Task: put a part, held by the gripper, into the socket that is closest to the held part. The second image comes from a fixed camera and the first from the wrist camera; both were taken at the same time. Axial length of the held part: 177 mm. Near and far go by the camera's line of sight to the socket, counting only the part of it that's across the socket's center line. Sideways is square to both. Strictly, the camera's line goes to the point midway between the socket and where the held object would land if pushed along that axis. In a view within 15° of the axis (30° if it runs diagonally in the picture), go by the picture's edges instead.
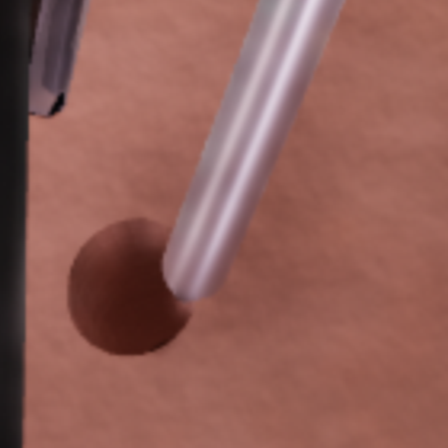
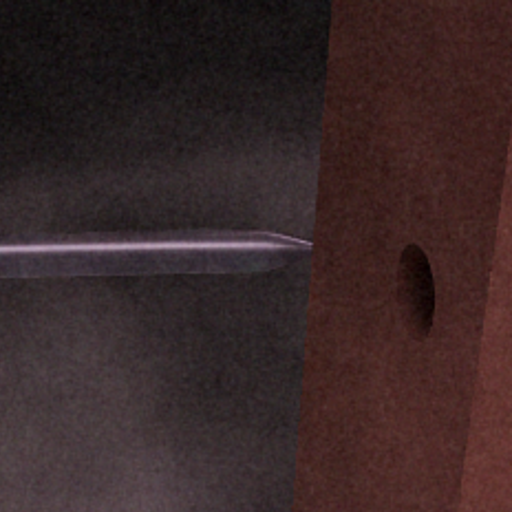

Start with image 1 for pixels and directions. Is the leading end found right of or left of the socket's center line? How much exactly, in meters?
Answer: Right, 0.0030 m
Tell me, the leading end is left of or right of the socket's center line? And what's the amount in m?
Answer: Right, 0.0030 m
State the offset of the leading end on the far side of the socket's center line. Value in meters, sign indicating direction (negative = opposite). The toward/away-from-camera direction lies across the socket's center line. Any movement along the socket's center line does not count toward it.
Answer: -0.0053
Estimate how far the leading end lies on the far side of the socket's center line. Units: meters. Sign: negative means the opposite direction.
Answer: -0.0053
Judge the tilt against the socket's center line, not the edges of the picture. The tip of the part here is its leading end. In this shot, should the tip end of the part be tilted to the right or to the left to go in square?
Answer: It should be tilted to the right.
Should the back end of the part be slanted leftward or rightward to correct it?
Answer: It should be slanted leftward.
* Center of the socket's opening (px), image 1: (133,286)
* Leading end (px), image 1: (185,292)
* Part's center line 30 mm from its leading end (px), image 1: (261,94)
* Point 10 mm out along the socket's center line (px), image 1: (109,238)
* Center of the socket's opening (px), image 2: (415,292)
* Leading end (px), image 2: (311,248)
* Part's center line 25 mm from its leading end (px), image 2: (57,258)
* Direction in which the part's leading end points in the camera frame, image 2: [0.98, -0.01, -0.20]
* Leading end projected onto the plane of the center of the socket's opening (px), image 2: (399,237)
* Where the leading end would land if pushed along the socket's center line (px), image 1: (203,333)
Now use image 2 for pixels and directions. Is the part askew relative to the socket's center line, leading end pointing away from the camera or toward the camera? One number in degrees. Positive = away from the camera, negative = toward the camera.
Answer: -16
